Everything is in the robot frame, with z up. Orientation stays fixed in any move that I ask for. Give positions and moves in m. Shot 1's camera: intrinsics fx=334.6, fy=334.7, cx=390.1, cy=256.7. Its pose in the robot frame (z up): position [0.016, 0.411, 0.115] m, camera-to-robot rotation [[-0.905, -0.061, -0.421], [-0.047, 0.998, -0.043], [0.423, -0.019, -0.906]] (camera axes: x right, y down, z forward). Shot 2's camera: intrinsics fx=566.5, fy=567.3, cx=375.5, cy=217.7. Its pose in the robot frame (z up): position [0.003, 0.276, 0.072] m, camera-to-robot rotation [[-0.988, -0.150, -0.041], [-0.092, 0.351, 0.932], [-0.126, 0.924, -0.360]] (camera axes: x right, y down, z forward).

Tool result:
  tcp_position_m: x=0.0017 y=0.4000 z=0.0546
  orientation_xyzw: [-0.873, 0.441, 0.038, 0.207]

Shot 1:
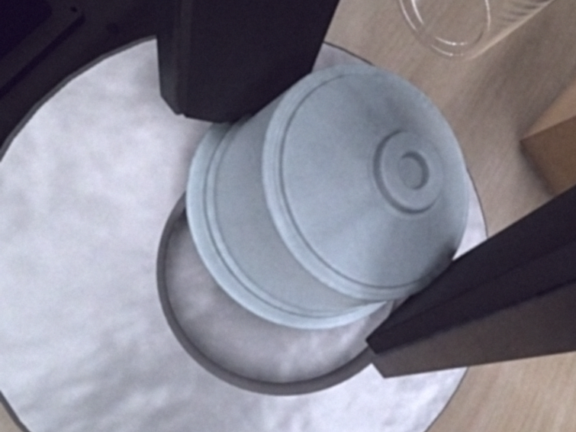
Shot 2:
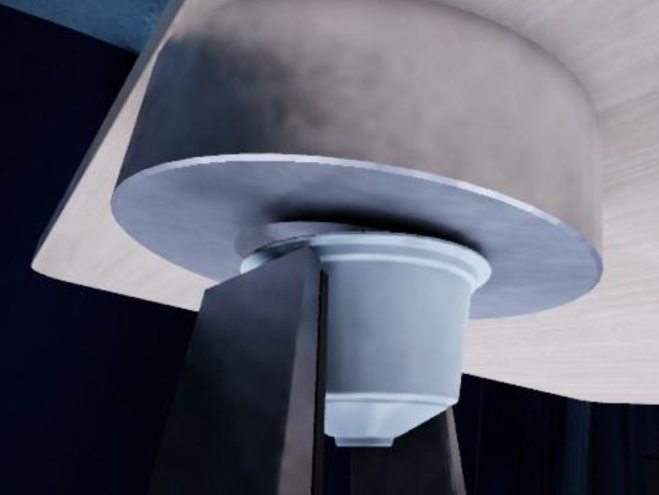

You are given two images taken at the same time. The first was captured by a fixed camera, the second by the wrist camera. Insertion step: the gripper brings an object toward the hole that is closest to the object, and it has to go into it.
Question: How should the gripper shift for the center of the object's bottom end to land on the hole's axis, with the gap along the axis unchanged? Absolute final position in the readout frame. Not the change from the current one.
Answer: x=0.0040 y=0.4137 z=0.0546
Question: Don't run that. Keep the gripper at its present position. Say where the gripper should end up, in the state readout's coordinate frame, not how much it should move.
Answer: x=0.0017 y=0.4000 z=0.0546
